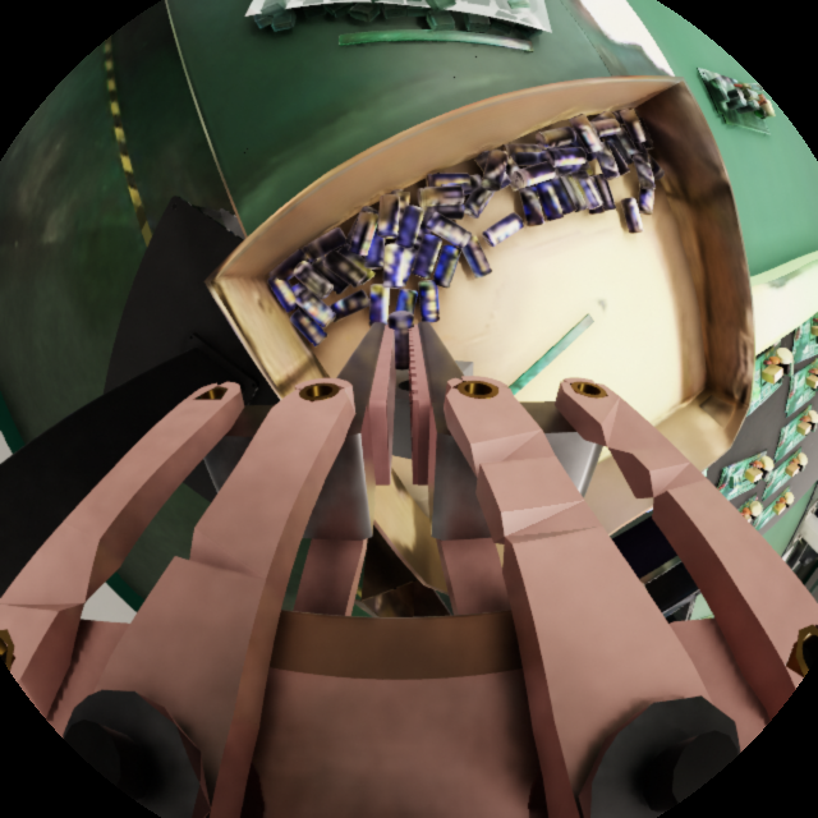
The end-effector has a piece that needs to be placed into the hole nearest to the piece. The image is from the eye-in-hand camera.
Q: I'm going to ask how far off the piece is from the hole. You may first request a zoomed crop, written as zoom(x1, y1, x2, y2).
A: zoom(330, 280, 470, 420)
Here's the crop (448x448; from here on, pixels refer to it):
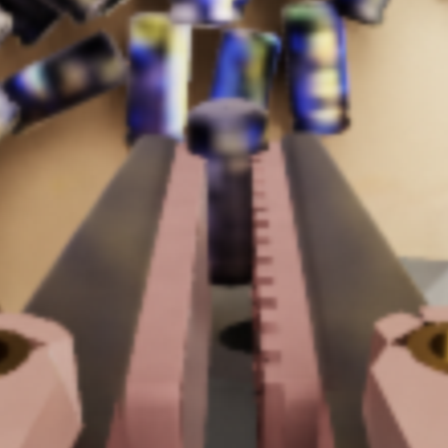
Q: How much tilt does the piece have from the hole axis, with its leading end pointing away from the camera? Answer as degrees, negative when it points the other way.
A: 10.4
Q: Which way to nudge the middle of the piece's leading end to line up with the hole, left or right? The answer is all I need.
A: right
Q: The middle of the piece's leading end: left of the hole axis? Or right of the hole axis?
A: left
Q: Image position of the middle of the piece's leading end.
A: (232, 273)
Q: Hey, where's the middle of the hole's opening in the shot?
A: (272, 334)
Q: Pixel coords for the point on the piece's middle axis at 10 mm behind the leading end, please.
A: (228, 185)
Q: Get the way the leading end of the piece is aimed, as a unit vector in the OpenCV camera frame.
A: [0.02, 0.83, 0.56]
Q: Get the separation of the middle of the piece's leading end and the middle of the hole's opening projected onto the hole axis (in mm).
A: 7.1 mm
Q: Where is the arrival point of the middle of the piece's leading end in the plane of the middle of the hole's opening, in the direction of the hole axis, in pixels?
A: (236, 336)
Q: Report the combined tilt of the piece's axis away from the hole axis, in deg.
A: 10.5 degrees
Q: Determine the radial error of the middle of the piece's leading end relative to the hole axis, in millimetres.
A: 4.0 mm
